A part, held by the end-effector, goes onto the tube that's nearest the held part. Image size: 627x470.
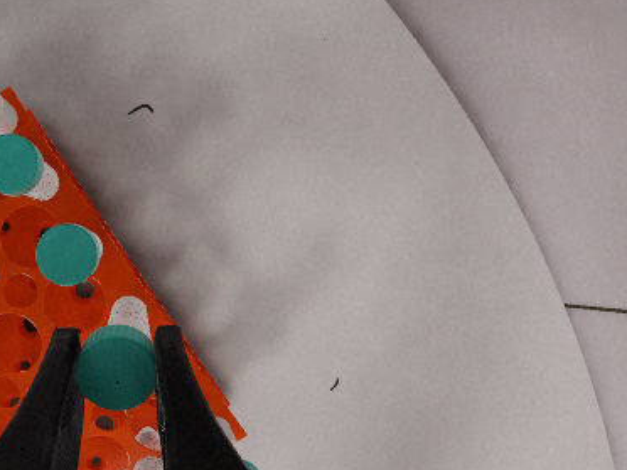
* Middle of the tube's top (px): (127, 347)
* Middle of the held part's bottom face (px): (118, 360)
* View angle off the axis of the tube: 14°

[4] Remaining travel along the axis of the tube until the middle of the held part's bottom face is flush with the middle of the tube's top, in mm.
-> Unclear from nearly end-on: roughly 20 to 38 mm. A look from the side would settle it.
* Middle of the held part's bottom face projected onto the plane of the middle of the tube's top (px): (121, 335)
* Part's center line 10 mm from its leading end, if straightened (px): (117, 371)

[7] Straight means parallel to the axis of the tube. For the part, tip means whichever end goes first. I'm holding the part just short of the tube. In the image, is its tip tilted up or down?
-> Up

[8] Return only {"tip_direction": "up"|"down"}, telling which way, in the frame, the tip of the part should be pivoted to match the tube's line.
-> {"tip_direction": "down"}

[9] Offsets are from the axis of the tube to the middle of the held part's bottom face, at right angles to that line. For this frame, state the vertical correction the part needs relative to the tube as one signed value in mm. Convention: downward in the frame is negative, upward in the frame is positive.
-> -4 mm

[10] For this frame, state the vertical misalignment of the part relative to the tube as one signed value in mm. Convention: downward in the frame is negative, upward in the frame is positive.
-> +4 mm

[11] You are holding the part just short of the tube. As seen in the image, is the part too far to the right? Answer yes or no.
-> No

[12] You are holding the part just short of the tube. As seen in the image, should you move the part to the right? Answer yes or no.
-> Yes
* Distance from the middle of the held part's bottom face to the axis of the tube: 5 mm
